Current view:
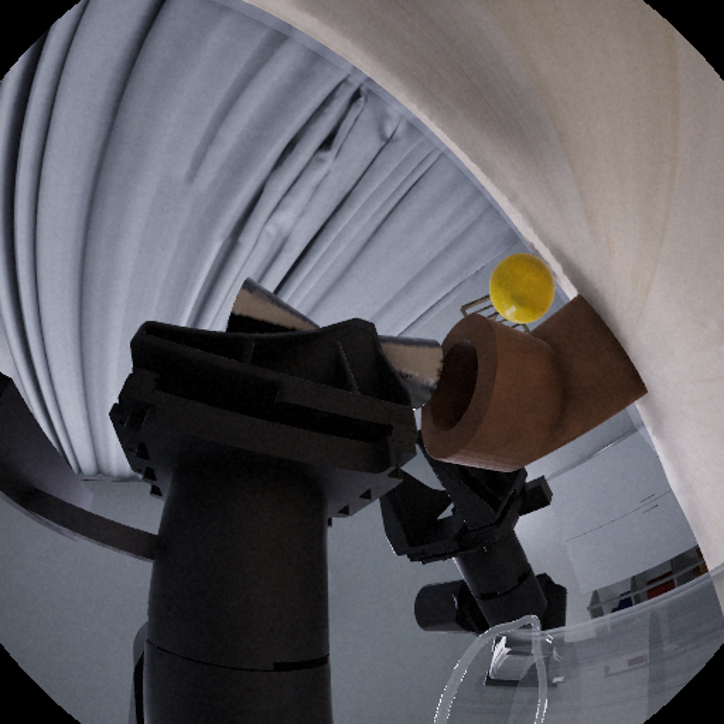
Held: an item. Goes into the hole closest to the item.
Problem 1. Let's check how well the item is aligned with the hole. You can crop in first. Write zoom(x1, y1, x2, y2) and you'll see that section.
zoom(220, 200, 560, 540)
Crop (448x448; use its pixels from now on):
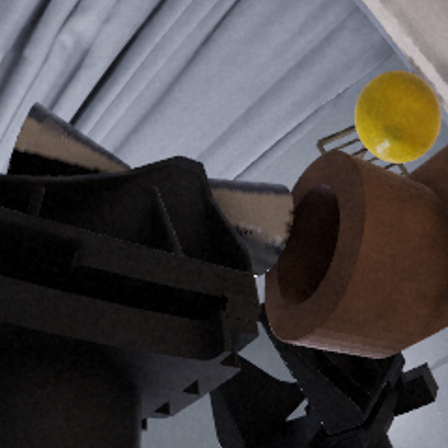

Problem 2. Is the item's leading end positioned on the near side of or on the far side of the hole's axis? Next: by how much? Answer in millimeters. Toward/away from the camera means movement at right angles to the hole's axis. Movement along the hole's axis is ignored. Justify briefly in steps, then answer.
Leading end at [265, 230], hole at [305, 244]
Gap along the axis ≈ 8.2 mm
Pushed straight in, it lands at [281, 234]
Its miss has a component of 26.0 px to the far side
Scale that way ≈ 0.89 px/mm
Offset = 26.0 / 0.89 = 29.2 mm
Answer: Far side, 29.2 mm

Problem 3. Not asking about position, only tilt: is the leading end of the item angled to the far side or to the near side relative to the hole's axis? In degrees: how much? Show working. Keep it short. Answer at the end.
If it were straight, the item would be seen about 71° from end-on
It's seen about 62° from end-on
Its rear end leans 71 - 62 = 9° to the near side, so its leading end points to the far side
Answer: Far side, 9°

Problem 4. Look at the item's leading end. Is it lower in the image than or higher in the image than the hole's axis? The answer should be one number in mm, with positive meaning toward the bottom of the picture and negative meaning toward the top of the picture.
-0.9

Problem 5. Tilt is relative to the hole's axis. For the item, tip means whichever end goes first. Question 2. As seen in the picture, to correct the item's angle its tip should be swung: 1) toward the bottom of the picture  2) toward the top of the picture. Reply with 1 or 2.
2
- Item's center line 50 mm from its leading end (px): [165, 195]
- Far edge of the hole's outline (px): [283, 237]
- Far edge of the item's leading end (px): [245, 224]
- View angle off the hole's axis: 65°
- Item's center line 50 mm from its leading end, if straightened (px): [161, 200]
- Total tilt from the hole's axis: 9°
